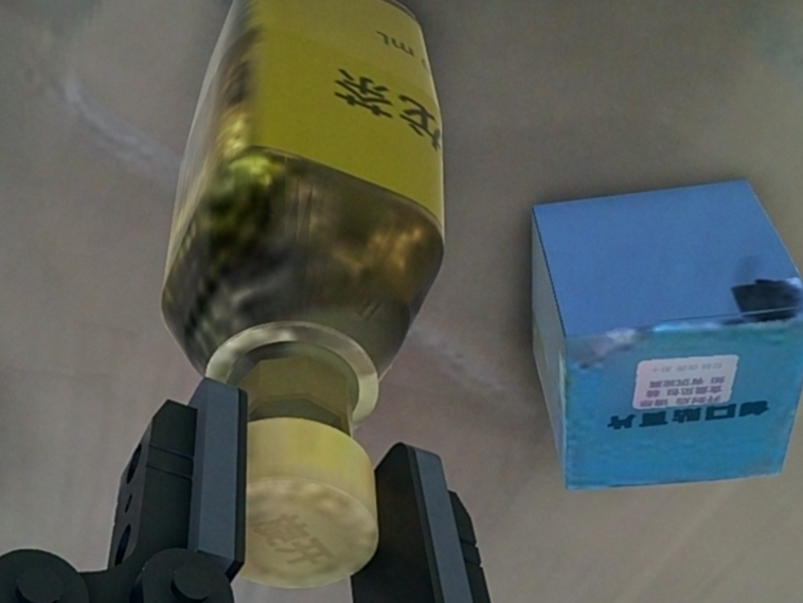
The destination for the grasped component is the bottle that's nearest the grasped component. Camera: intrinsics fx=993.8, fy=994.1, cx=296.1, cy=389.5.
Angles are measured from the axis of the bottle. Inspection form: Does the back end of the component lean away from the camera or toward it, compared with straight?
The back end leans 2° away from the camera.

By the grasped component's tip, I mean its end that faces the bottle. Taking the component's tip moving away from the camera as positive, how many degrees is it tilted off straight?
-2°

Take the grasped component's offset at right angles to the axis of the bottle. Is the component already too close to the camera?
Yes

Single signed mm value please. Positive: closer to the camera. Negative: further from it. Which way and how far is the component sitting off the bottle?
14.9

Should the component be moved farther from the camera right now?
Yes
